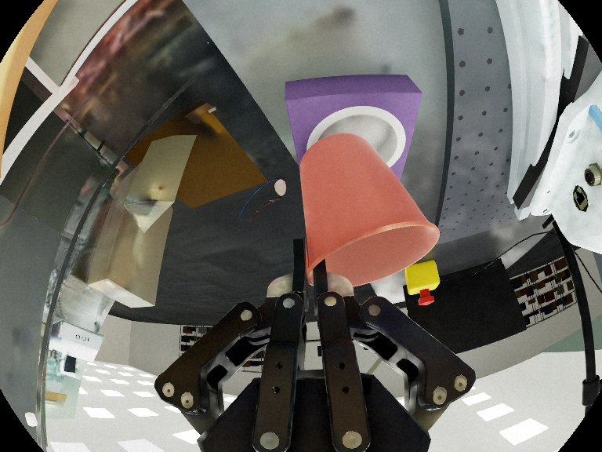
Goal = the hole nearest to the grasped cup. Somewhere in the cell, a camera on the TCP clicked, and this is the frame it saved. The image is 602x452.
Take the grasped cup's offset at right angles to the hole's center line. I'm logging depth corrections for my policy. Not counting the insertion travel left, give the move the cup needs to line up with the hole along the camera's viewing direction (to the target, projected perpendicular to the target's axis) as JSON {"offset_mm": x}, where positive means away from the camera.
{"offset_mm": -4.2}
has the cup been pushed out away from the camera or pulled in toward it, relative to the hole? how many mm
pushed out away from the camera, 4.2 mm
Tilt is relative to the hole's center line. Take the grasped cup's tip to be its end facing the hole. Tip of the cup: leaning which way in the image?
Left
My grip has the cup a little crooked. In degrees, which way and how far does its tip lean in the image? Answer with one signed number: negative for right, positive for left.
8°
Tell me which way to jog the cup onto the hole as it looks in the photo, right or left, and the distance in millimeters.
Right, 17.7 millimeters
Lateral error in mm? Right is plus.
-17.7 mm
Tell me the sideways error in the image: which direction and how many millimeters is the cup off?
Left, 17.7 mm
